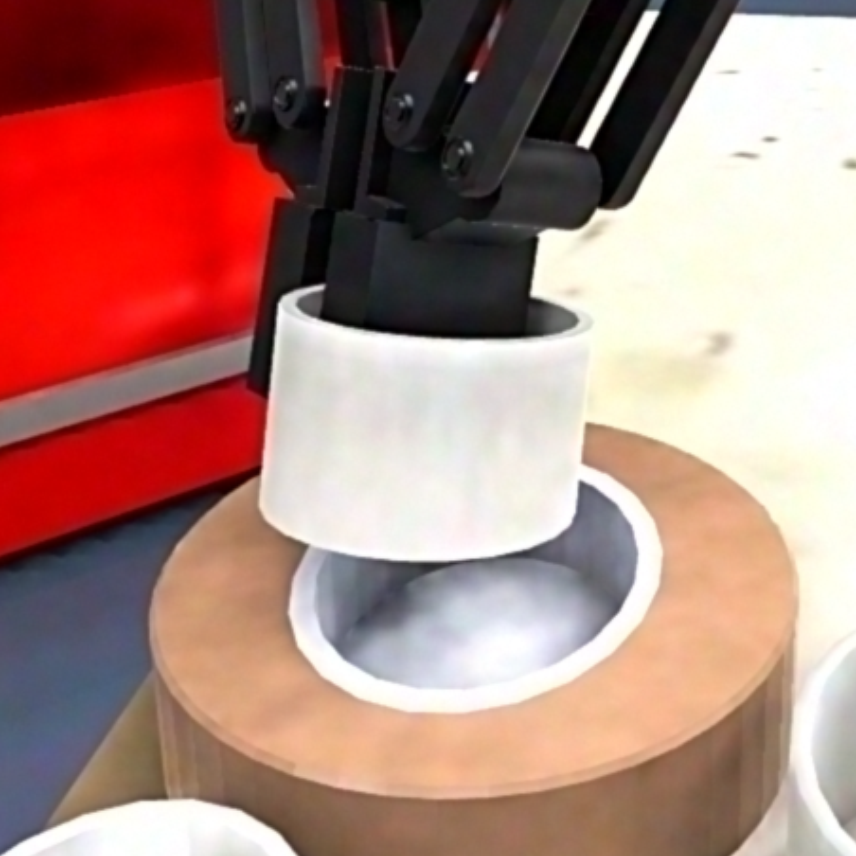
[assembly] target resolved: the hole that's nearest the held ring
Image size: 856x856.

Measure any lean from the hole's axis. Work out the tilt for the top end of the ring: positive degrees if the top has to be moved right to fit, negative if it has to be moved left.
-8°
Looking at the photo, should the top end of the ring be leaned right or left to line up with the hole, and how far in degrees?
Left, 8°
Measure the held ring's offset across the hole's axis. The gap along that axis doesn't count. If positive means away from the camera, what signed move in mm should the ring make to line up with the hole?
-2.5 mm
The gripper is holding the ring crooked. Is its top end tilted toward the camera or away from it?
away
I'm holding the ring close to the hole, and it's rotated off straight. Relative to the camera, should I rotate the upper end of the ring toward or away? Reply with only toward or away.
toward
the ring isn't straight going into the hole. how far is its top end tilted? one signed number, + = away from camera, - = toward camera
+15°
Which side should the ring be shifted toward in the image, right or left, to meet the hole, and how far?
Right, 5.1 mm
